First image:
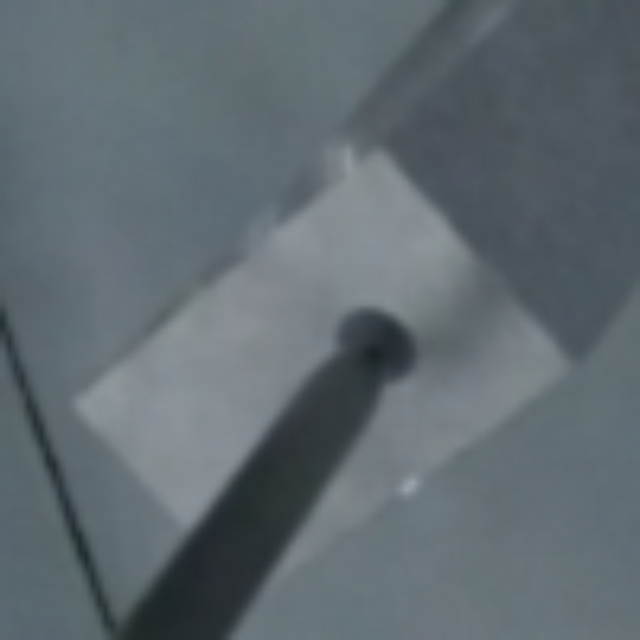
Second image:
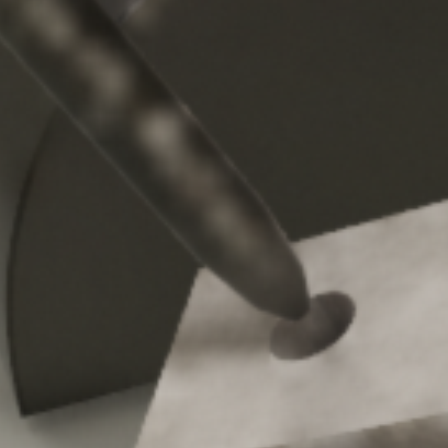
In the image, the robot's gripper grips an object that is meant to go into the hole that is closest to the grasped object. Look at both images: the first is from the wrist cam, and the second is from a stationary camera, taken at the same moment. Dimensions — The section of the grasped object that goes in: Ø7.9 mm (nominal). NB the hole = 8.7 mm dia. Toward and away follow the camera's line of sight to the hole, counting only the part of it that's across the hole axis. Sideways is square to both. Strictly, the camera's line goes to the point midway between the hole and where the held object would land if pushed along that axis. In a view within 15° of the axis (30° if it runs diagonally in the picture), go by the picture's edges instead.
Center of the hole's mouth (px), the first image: [375, 346]
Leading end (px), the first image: [371, 352]
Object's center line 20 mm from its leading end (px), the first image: [310, 439]
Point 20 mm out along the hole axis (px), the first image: [290, 445]
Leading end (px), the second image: [303, 315]
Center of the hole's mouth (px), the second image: [311, 326]
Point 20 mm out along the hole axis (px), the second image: [204, 160]
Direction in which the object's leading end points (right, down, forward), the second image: [0.62, 0.61, 0.48]
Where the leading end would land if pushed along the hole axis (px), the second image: [310, 326]
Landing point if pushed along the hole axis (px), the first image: [377, 345]

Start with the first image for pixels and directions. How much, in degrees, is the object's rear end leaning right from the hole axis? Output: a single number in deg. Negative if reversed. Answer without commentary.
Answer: 3

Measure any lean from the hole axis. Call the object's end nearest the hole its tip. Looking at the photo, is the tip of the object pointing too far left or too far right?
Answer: It's pointing too far left.

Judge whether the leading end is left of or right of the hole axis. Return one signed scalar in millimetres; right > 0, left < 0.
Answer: 0.0

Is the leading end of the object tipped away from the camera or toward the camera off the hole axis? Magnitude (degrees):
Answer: Away, 9°

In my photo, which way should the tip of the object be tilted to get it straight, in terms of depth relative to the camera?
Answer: Toward the camera
